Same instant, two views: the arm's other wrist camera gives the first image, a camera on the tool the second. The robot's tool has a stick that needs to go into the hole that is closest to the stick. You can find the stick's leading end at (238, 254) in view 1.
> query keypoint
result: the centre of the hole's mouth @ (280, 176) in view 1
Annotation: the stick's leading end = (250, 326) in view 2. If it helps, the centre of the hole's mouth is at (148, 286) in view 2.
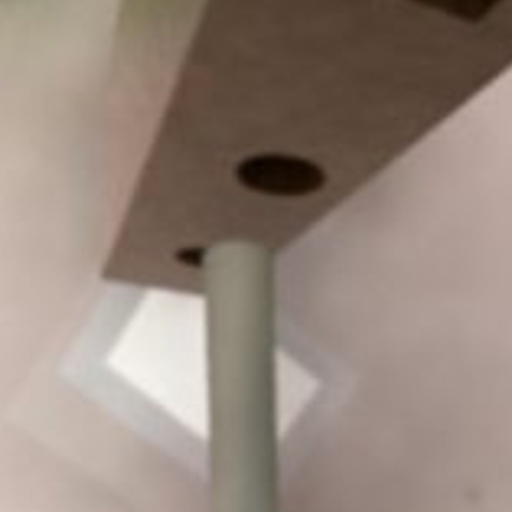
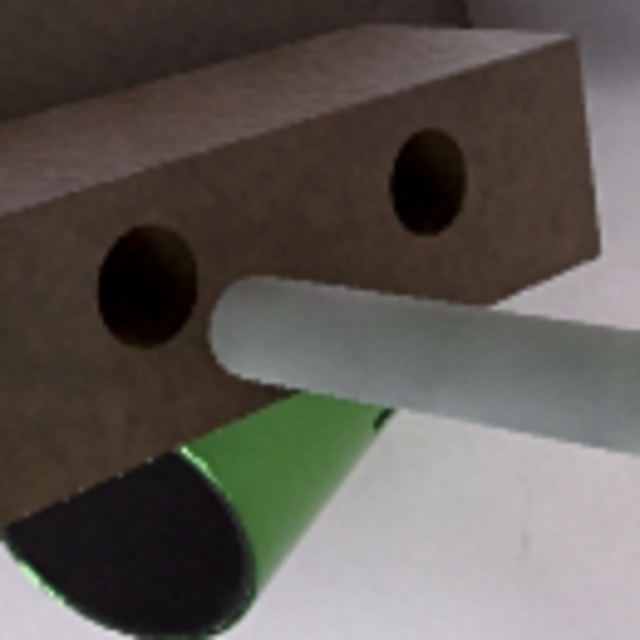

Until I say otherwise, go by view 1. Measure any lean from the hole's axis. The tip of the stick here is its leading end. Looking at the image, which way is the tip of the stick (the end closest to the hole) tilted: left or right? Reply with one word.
left

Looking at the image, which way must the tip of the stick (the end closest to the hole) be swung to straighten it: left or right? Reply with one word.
right

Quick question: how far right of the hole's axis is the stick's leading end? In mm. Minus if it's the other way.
-4.1

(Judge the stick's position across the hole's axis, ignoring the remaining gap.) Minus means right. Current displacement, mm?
4.1 mm

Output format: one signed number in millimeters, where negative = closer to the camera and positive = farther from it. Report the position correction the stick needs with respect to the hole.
-1.8

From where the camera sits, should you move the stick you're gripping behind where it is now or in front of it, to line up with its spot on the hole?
In front

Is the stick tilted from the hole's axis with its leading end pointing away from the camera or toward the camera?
away

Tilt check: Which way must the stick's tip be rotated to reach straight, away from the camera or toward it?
The tip must be rotated 7° toward the camera.
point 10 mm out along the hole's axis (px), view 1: (273, 277)
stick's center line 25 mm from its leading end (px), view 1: (243, 480)
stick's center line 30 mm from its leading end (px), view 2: (504, 370)
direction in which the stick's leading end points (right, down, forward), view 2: [-0.76, -0.07, 0.65]
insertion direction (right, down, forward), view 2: [-0.84, -0.09, 0.53]
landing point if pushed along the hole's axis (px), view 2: (185, 316)
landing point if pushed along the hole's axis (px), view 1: (242, 180)
